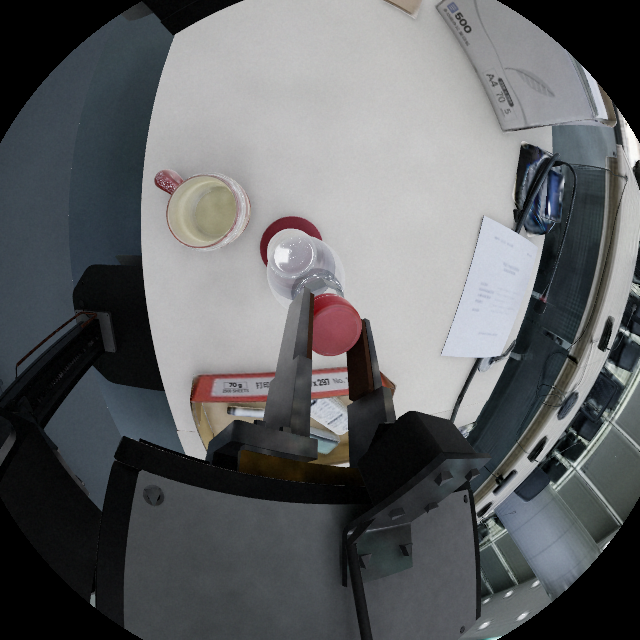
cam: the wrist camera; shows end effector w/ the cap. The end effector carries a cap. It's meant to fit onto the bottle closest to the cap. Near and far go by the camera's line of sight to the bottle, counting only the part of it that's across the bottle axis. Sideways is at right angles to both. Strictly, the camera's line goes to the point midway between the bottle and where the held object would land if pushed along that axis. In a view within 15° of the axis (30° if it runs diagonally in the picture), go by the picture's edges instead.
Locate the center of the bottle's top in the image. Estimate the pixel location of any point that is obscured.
(324, 306)
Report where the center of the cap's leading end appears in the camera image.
(326, 318)
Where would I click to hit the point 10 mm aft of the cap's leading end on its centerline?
(330, 326)
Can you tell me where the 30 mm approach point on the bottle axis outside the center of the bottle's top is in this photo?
(338, 329)
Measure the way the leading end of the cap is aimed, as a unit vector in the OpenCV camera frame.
[-0.24, -0.40, 0.89]
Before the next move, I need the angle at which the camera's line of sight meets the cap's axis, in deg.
28.3°
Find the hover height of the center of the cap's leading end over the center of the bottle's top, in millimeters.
2.9 mm
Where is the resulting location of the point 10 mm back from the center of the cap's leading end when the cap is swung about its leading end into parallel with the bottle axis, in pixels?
(330, 326)
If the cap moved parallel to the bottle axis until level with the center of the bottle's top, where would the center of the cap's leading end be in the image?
(324, 317)
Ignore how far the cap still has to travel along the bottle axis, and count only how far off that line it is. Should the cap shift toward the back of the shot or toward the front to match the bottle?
Toward the front
